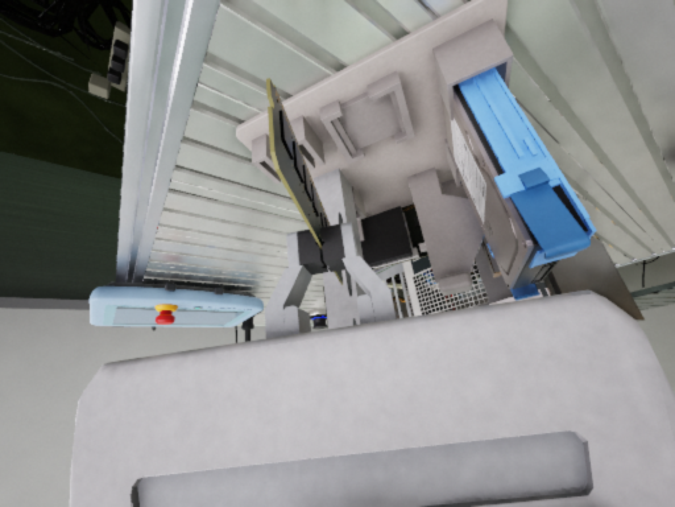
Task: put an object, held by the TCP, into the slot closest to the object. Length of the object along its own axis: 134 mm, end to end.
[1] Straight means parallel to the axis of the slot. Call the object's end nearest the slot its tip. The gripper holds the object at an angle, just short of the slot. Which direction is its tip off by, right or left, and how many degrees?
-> Left, 16 degrees
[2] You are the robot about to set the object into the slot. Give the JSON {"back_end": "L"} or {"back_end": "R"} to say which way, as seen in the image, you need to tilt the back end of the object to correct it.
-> {"back_end": "L"}
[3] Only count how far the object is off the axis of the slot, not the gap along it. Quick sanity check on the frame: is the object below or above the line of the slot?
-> Below
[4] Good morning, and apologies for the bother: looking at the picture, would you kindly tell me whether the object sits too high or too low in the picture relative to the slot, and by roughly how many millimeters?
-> Too low, by 3.9 mm
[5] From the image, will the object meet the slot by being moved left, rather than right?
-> Yes
